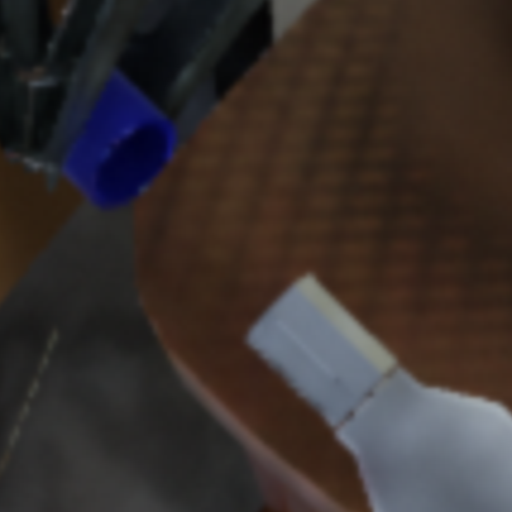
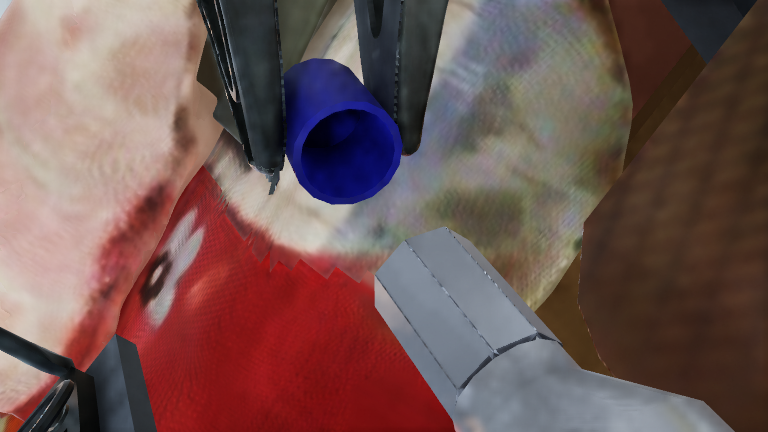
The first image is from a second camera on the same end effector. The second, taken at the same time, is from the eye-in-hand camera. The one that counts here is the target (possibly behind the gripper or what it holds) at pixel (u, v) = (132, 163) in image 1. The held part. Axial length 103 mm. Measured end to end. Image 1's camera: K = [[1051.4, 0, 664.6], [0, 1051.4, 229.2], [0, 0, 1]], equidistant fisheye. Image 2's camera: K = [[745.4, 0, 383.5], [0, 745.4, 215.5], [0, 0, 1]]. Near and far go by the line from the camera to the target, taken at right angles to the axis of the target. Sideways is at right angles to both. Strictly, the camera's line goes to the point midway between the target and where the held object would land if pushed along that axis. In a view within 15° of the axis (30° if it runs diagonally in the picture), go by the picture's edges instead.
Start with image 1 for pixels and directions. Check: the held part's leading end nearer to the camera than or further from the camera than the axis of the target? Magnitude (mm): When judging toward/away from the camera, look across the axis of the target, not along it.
further, 0.2 mm
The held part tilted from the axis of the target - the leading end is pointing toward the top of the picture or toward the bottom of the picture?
up
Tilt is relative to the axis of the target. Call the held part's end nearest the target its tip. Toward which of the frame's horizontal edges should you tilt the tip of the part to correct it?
Toward the bottom edge
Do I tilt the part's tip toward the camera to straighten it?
No.
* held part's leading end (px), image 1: (277, 307)
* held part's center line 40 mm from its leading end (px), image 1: (475, 496)
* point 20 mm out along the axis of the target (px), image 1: (213, 244)
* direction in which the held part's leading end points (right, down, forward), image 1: [-0.71, -0.70, -0.10]
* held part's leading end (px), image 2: (422, 273)
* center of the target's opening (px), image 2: (348, 154)
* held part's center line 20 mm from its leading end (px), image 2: (519, 395)
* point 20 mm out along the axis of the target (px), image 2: (386, 215)
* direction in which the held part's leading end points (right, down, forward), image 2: [-0.45, -0.56, 0.69]
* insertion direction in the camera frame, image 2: [-0.30, -0.48, 0.83]
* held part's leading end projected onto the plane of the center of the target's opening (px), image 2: (348, 156)
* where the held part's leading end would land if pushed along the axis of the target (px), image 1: (132, 165)
